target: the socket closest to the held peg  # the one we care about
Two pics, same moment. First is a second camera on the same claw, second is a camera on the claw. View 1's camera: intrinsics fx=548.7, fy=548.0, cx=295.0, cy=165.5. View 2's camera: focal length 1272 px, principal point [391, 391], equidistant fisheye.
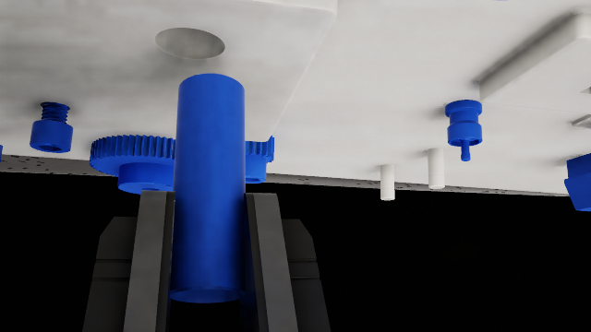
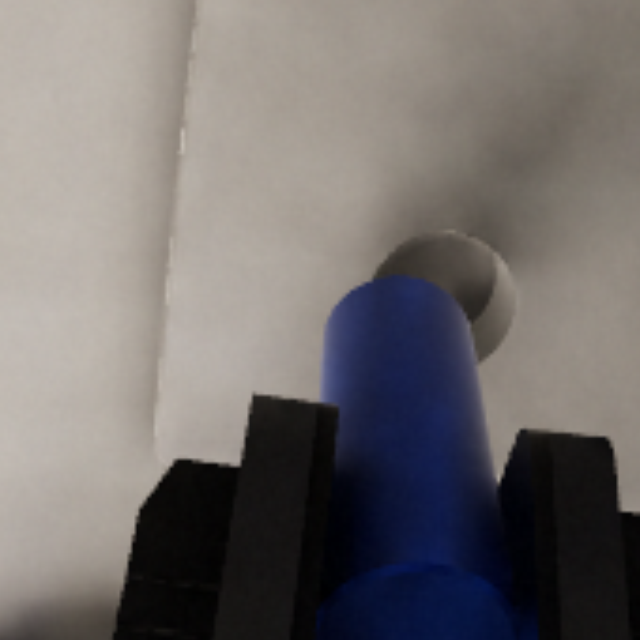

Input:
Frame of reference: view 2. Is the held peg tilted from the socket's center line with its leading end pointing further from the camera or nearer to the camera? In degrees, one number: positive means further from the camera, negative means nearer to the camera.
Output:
-9

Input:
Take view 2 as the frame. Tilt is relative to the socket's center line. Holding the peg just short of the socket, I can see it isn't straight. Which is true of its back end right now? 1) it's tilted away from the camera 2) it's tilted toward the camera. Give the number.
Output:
1
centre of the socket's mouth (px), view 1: [190, 44]
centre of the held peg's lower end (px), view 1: [211, 90]
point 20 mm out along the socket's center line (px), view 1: [184, 122]
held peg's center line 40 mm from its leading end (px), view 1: [207, 253]
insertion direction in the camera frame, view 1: [0.03, -0.97, 0.24]
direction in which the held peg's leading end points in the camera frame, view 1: [-0.04, -0.91, 0.41]
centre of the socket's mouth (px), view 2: [442, 303]
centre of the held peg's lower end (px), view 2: [397, 342]
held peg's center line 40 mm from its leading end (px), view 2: [410, 576]
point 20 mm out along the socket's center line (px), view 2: [465, 356]
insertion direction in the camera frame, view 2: [-0.08, -0.33, 0.94]
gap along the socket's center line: 12 mm
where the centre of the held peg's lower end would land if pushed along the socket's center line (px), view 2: [388, 311]
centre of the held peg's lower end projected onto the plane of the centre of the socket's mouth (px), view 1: [215, 44]
